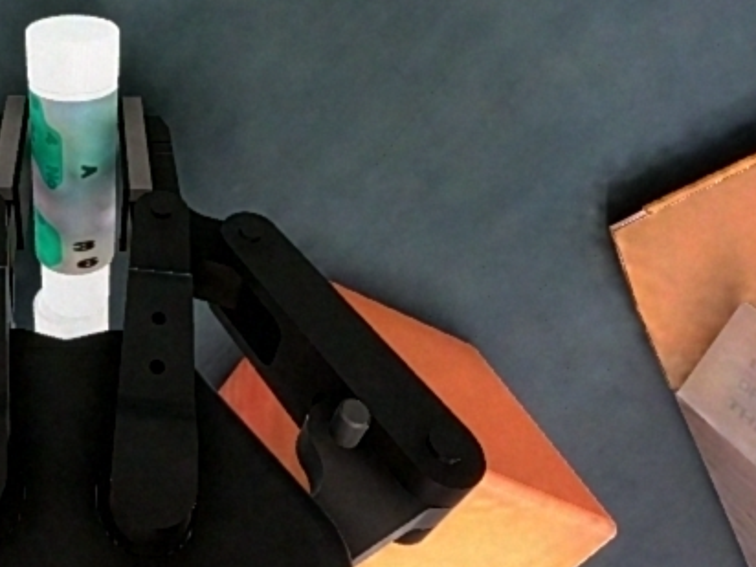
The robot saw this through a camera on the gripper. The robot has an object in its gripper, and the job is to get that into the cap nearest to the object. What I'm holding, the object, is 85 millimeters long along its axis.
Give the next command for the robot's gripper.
Tilt the object's back end 4 deg to the far side, pivoting on its leading end. Shift the object 1.7 mm left and 4.8 mm to the far side. Then guide it straight in.
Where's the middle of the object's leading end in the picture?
(75, 293)
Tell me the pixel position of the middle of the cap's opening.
(70, 301)
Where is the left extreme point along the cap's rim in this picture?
(38, 302)
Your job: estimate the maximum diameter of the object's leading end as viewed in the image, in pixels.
66 px
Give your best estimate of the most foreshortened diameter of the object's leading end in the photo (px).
45 px
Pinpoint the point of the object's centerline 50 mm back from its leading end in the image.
(73, 150)
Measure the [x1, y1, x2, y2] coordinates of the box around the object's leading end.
[43, 272, 108, 317]
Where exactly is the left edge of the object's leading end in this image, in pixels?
(42, 294)
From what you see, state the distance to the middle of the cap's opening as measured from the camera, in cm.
20.9 cm
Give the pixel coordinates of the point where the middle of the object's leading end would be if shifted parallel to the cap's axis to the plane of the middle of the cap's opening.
(76, 310)
